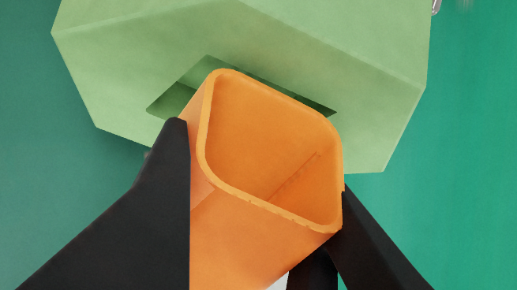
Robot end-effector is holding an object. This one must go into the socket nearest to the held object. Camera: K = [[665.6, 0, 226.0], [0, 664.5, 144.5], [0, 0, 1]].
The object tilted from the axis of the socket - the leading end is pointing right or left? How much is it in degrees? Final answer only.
Left, 4°
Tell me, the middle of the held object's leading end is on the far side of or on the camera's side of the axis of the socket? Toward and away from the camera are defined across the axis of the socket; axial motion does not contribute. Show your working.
Leading end at [235, 140], socket at [234, 111]
Gap along the axis ≈ 10.1 mm
Pushed straight in, it lands at [243, 100]
Its miss has a component of 12.4 px towards the camera
Scale that way ≈ 1.95 px/mm
Offset = 12.4 / 1.95 = 6.4 mm
So: Camera's side
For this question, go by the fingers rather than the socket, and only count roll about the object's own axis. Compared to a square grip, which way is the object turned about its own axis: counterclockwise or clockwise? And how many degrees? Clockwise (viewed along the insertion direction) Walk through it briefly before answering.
Across its leading end, its midline runs from [183, 116] to [284, 163]
Square in the fingers, that would run from [181, 119] to [287, 159]
So it's rolled about 5° clockwise
So: Clockwise, 5°
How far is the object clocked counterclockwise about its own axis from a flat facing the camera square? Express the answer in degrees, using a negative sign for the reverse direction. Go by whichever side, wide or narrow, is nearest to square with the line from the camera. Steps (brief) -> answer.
Across its leading end, its midline runs from [183, 116] to [284, 163]
Square to the camera, that would run from [177, 134] to [294, 145]
So it's rolled about 27° clockwise
So: -27
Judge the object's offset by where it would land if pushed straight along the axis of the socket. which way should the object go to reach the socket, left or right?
left
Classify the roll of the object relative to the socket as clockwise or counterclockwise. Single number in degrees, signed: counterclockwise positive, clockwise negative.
1
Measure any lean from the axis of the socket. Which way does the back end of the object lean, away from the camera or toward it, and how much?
Toward the camera, 22 degrees.
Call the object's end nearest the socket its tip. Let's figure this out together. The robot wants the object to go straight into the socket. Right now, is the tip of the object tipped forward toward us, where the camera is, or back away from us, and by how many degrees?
Back away from us, 22 degrees.
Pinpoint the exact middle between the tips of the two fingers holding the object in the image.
[246, 169]
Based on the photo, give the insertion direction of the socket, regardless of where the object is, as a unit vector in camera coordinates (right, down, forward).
[0.18, -0.90, 0.40]
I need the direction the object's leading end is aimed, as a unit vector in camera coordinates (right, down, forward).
[0.07, -0.70, 0.71]
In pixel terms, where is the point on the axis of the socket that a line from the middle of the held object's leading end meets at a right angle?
[226, 149]
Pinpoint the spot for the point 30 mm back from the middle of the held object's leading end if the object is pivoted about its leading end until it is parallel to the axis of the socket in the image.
[209, 271]
